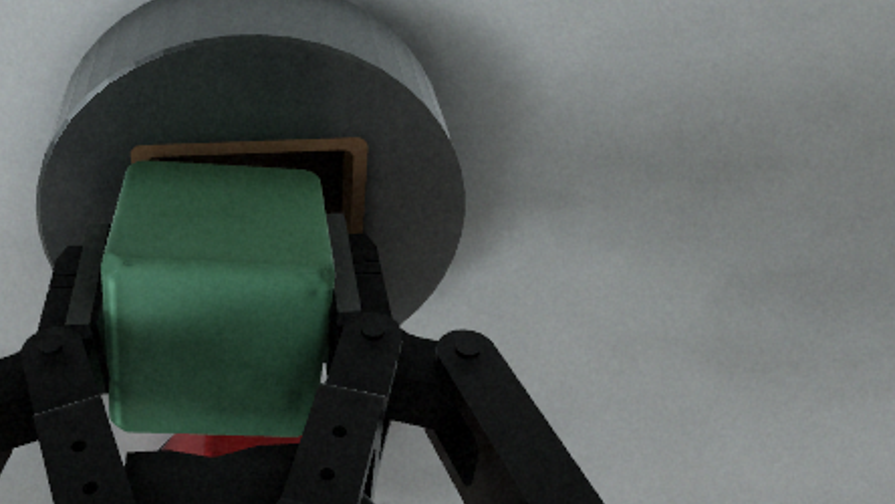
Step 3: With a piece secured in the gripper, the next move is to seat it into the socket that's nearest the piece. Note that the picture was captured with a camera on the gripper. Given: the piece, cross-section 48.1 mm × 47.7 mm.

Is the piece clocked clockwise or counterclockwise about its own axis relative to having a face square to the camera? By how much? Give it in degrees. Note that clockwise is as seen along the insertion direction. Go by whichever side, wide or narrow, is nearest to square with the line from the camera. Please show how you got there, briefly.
Across its leading end, its midline runs from (131,239) to (310,248)
Square to the camera, that would run from (131,239) to (310,248)
So it's rolled about 0°
Answer: 0°

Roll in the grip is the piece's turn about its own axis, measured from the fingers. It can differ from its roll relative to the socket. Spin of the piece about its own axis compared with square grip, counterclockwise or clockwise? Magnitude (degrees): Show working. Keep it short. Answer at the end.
Across its leading end, its midline runs from (131,239) to (310,248)
Square in the fingers, that would run from (132,246) to (310,240)
So it's rolled about 6° clockwise
Answer: 6° clockwise

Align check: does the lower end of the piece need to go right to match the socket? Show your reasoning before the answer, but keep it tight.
Leading end at (221,243), socket at (254,235)
Gap along the axis ≈ 3.7 mm
Pushed straight in, it lands at (221,235)
Its miss has a component of 32.6 px left
Scale that way ≈ 3.73 px/mm
Offset = 32.6 / 3.73 = 8.7 mm
Answer: Yes

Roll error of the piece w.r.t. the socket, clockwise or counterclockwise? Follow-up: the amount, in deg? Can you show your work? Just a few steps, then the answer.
Across its leading end, its midline runs from (131,239) to (310,248)
Matched to the socket, that would run from (132,247) to (310,240)
So it's rolled about 6° clockwise
Answer: 6° clockwise

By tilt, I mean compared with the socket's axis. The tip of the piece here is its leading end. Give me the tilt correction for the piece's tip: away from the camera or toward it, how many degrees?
Toward the camera, 8°

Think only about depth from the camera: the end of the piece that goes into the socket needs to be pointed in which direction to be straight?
Toward the camera

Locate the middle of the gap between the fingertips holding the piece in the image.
(219,257)

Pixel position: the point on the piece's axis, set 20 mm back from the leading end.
(219,286)

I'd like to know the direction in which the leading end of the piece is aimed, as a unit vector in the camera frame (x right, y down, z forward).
[-0.05, -0.57, 0.82]

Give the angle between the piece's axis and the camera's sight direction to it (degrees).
31

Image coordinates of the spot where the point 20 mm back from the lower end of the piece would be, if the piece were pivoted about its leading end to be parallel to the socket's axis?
(220,295)
